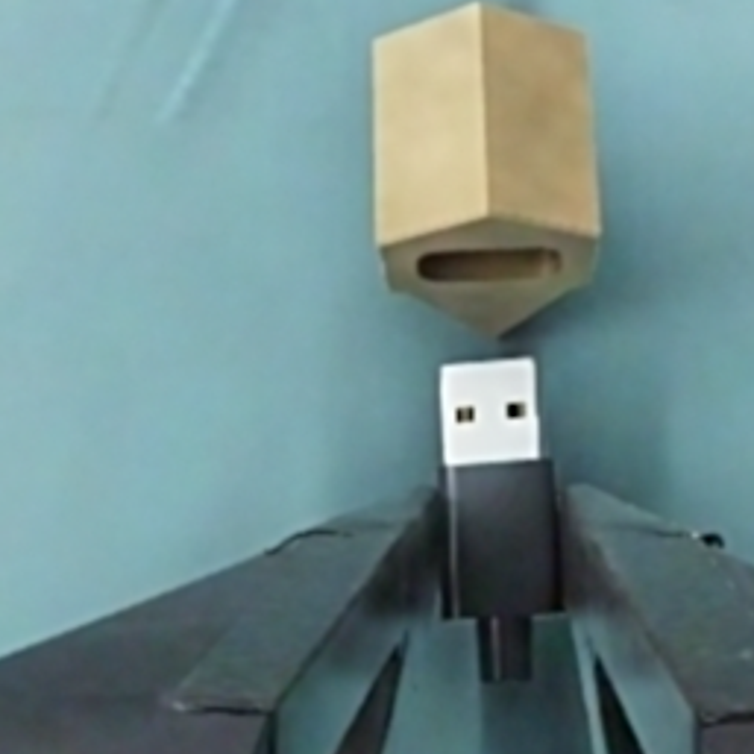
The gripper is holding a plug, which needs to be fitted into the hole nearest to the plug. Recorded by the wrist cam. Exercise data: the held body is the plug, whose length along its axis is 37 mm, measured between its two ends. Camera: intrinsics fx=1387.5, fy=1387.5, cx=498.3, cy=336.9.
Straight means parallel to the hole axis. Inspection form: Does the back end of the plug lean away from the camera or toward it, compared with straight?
The back end leans 5° away from the camera.
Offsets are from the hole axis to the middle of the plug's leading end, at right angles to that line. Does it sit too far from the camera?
Yes.
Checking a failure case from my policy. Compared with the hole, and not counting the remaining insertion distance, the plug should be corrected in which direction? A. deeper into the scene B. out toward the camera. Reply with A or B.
B
